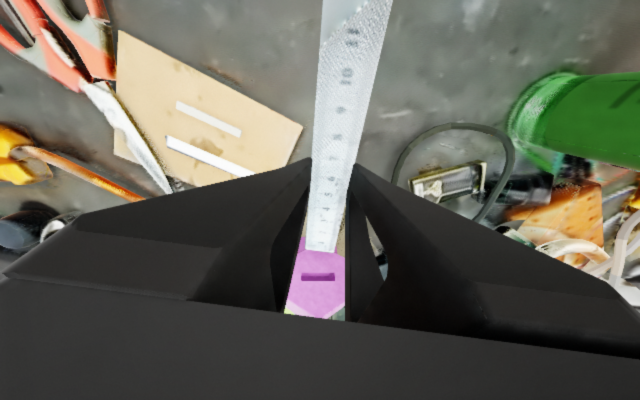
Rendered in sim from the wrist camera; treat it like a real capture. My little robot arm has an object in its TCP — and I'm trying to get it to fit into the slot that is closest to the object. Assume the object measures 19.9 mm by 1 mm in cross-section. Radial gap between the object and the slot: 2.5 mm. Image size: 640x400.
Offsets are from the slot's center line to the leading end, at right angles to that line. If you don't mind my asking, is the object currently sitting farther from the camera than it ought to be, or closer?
farther
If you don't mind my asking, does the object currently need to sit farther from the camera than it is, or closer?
closer
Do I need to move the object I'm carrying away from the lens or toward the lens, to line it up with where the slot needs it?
I need to move it toward the lens.
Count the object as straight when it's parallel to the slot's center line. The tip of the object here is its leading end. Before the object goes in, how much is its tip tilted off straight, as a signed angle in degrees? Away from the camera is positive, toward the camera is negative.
-9°
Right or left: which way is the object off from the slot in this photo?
It's off to the left.
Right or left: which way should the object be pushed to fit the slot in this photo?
It should be pushed to the right.
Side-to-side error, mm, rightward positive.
-2.9 mm
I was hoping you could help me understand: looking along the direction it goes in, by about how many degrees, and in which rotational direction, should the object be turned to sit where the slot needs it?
7° counterclockwise
